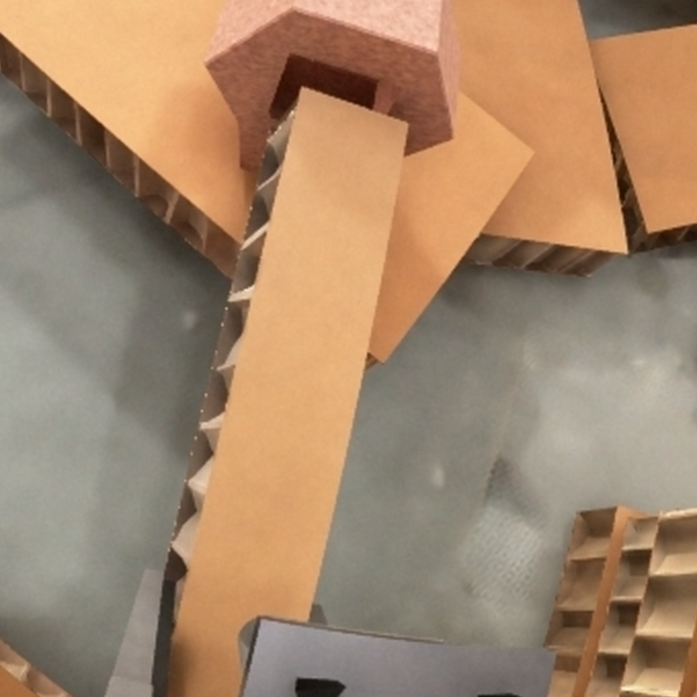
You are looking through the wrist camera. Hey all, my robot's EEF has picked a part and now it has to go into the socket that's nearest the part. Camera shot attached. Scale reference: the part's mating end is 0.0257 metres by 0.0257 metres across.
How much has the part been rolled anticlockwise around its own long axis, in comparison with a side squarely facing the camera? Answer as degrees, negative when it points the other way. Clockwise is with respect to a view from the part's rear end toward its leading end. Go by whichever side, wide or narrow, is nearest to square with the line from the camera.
-15
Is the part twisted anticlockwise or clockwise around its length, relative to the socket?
clockwise
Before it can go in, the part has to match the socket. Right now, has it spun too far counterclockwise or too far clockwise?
clockwise
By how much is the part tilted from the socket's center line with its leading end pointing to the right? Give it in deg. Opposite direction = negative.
1
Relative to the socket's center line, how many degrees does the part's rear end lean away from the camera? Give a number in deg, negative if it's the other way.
10
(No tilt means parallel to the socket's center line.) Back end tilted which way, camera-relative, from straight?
Away from the camera.
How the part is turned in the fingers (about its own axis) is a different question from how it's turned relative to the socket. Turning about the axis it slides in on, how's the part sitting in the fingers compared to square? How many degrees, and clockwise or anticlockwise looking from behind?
7 degrees clockwise
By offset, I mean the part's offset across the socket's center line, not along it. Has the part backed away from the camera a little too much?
Yes
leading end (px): (336, 124)
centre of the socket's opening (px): (331, 102)
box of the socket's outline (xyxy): [266, 52, 403, 146]
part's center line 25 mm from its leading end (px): (315, 224)
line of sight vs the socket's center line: 53°
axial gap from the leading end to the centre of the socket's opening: 4.1 mm
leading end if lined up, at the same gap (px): (328, 116)
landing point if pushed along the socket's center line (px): (339, 110)
